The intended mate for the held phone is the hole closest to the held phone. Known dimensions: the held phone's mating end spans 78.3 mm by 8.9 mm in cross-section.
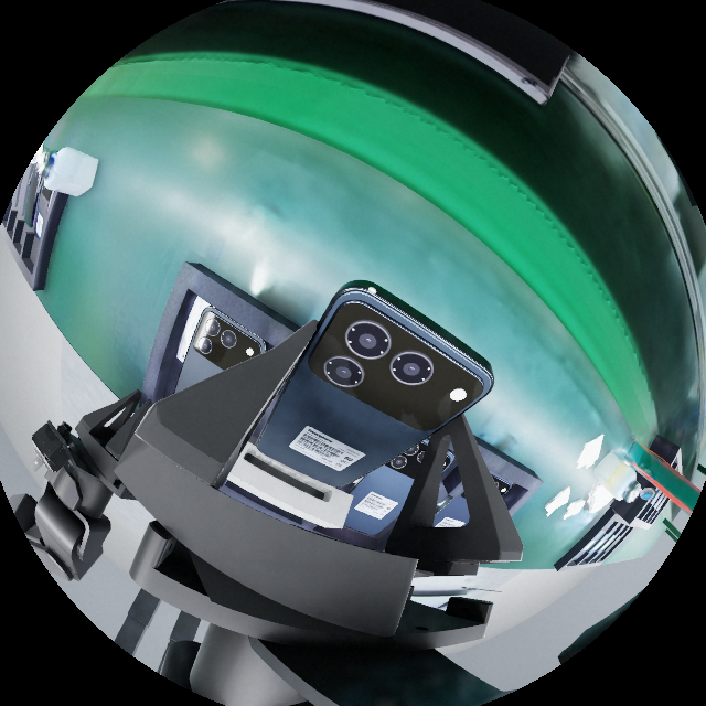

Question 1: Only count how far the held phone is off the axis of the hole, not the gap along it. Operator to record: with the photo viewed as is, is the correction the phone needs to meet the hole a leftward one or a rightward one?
Leftward
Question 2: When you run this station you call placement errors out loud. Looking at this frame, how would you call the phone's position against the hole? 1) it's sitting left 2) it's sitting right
2
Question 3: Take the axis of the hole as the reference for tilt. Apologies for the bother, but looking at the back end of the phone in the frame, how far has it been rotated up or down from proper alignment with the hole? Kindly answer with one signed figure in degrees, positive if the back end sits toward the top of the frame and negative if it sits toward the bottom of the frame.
+7°
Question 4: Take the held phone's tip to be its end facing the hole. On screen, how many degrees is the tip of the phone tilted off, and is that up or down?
7°, down
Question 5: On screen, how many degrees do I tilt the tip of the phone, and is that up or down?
7°, up
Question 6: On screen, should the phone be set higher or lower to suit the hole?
lower
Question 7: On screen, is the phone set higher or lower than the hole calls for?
higher
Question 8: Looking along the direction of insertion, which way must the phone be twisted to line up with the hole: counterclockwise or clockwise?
clockwise
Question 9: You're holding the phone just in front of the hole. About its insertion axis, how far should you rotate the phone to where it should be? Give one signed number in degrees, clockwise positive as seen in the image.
+2°
